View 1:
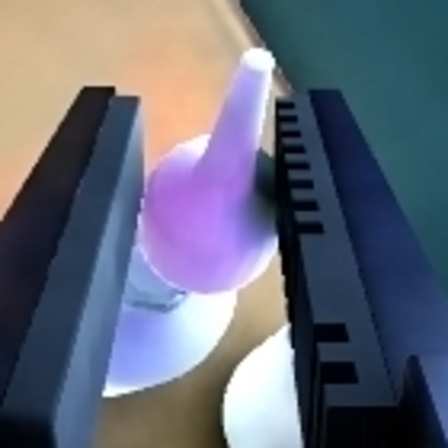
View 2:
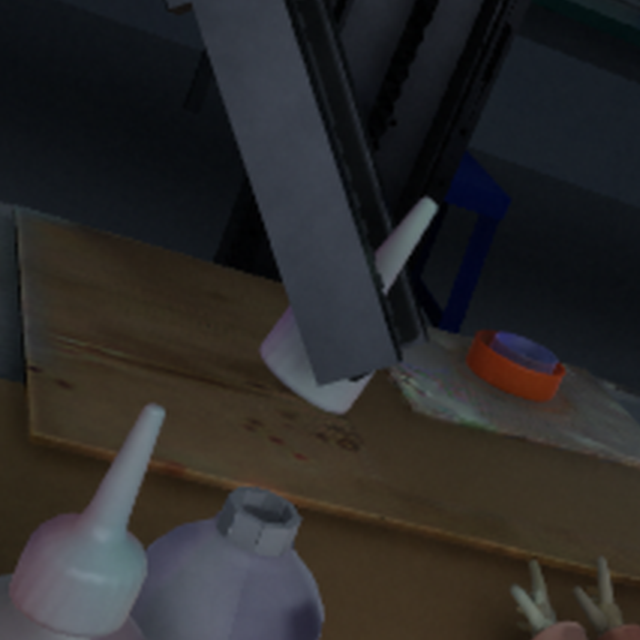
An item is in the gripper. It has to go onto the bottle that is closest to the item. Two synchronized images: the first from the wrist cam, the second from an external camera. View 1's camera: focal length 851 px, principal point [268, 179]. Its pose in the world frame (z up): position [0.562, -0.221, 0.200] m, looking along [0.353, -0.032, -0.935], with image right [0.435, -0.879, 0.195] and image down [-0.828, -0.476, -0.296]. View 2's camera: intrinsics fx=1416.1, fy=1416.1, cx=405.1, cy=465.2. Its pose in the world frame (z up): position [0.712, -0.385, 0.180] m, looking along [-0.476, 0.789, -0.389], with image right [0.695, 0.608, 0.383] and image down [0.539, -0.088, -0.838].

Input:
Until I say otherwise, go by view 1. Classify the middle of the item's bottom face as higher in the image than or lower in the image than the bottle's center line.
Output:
Lower
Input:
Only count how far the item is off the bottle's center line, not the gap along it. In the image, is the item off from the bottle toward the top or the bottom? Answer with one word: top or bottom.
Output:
bottom
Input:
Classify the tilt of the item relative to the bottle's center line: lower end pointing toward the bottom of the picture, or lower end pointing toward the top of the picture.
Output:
Down
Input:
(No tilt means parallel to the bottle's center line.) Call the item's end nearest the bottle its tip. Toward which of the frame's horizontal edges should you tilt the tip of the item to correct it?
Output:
Toward the top edge
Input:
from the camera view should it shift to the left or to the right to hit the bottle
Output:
to the left
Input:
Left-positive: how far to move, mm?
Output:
4.6 mm
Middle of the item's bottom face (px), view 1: [206, 234]
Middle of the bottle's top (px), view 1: [154, 262]
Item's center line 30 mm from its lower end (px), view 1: [244, 89]
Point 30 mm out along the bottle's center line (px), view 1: [172, 208]
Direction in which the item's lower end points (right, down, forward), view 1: [-0.18, 0.50, 0.85]
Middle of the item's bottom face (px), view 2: [301, 381]
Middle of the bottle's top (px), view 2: [265, 506]
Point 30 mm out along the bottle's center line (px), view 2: [332, 347]
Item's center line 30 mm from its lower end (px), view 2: [413, 228]
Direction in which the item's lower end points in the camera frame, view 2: [-0.57, 0.72, 0.39]
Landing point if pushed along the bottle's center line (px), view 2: [247, 512]
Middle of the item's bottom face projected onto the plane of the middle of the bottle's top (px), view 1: [185, 273]
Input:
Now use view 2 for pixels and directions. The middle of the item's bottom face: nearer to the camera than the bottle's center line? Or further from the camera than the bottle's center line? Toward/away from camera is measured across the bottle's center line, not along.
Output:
Nearer
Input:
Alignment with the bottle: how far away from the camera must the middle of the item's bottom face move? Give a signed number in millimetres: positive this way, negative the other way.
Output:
4.2
